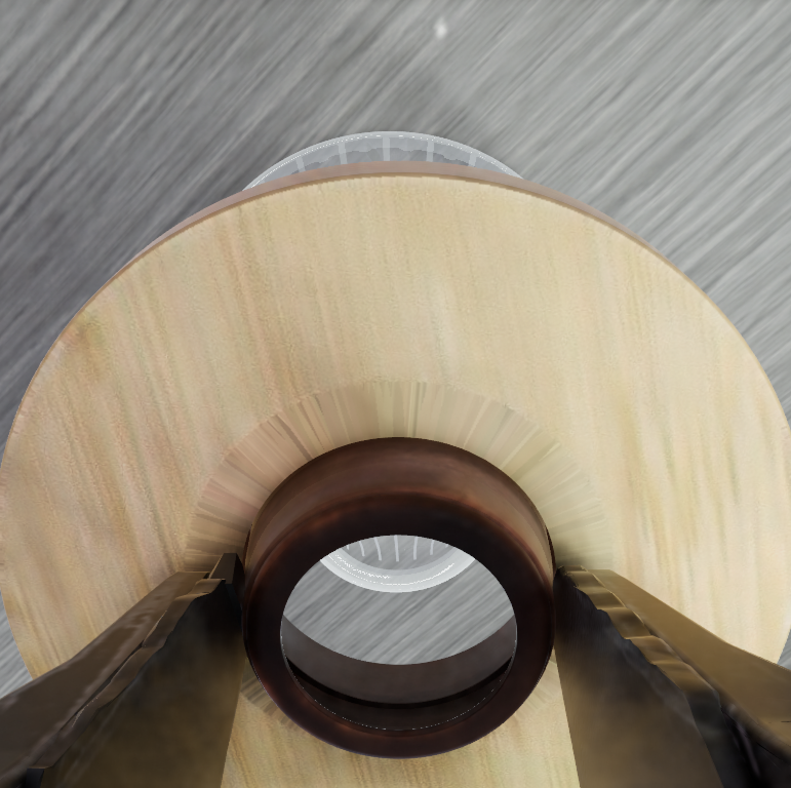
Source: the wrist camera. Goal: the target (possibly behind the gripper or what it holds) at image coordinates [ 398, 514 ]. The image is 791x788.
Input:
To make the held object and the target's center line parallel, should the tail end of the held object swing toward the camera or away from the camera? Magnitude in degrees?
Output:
Away, 5°

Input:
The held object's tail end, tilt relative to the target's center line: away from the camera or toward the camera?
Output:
Toward

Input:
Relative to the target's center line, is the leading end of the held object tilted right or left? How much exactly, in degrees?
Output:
Right, 1°

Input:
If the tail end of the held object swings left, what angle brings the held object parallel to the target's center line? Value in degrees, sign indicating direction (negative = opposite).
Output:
-1

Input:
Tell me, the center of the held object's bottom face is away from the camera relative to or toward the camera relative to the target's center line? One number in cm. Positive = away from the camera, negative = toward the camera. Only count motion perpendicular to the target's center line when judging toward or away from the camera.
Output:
-0.03

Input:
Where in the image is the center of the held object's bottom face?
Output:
(398, 540)

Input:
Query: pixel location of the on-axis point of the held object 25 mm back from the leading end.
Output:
(398, 630)

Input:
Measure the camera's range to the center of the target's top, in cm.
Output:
17.1 cm

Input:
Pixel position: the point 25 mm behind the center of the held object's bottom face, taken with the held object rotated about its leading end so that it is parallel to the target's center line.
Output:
(403, 641)

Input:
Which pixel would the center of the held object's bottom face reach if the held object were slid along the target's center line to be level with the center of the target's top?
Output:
(396, 512)
